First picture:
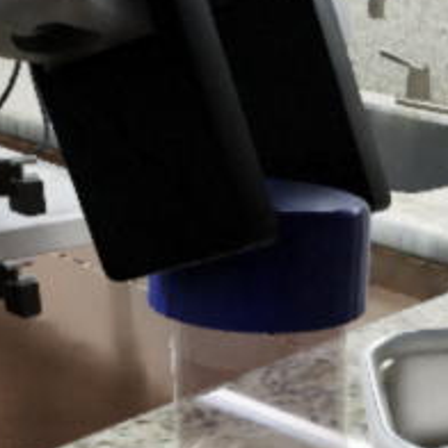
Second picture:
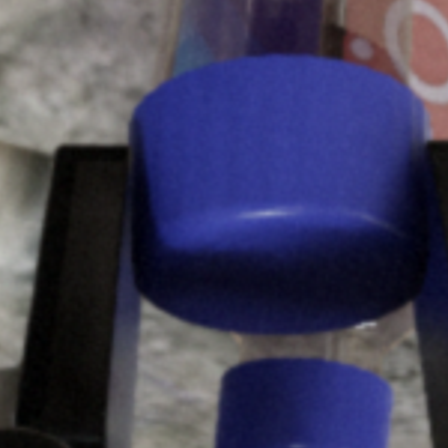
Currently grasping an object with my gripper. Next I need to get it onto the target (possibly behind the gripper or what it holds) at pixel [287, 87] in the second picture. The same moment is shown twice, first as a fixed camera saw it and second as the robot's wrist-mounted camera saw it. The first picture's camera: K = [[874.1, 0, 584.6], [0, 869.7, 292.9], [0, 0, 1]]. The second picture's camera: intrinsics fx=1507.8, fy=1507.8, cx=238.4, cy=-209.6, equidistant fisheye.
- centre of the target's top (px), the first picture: [262, 335]
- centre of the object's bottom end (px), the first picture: [261, 301]
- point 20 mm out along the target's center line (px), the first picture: [259, 210]
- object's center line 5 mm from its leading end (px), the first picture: [263, 269]
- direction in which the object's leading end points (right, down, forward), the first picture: [-0.14, 0.96, 0.25]
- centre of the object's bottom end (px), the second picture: [279, 135]
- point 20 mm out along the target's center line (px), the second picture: [268, 259]
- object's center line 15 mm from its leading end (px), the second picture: [281, 268]
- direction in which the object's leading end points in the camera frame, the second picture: [0.00, -0.74, 0.67]
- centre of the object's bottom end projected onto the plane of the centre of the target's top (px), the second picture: [284, 88]
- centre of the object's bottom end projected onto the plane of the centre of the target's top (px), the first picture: [262, 335]
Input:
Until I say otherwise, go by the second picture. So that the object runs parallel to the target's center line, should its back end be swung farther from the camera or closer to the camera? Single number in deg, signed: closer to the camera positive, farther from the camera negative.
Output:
1
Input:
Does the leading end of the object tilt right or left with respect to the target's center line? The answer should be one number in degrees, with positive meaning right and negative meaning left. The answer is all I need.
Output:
-6
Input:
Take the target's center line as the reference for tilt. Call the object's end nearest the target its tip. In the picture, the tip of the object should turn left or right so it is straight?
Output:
right
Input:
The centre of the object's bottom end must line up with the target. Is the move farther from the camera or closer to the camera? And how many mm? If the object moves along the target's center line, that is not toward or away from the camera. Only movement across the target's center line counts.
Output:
closer, 0.1 mm
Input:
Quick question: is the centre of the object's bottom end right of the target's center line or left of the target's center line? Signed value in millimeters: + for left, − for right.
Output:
0.2
